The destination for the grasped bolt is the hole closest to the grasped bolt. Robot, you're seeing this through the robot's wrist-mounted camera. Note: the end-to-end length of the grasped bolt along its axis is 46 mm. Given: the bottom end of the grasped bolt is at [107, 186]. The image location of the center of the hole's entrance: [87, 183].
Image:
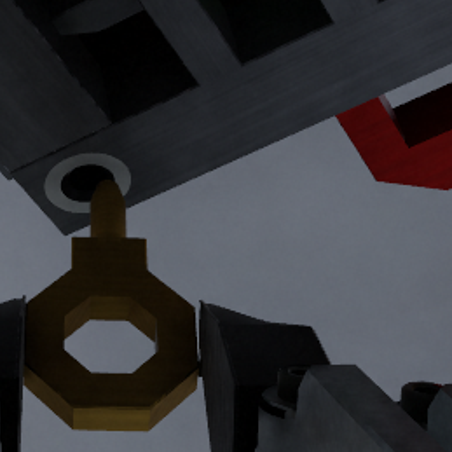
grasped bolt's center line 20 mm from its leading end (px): [109, 280]
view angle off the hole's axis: 48 deg
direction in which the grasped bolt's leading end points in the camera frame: [0.03, -0.63, 0.77]
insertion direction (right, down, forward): [-0.09, -0.63, 0.77]
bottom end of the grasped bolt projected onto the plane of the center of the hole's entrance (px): [104, 171]
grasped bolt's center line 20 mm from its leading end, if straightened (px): [124, 279]
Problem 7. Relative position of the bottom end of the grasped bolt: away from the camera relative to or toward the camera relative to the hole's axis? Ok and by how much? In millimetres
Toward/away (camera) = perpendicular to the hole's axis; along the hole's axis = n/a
toward, 2 mm
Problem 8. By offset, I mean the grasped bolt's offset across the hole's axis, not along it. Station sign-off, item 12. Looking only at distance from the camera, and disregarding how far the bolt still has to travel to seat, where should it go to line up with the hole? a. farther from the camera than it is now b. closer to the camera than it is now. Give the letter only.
a
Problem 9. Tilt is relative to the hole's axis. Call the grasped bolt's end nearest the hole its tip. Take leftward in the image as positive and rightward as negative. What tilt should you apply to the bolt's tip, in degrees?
7°
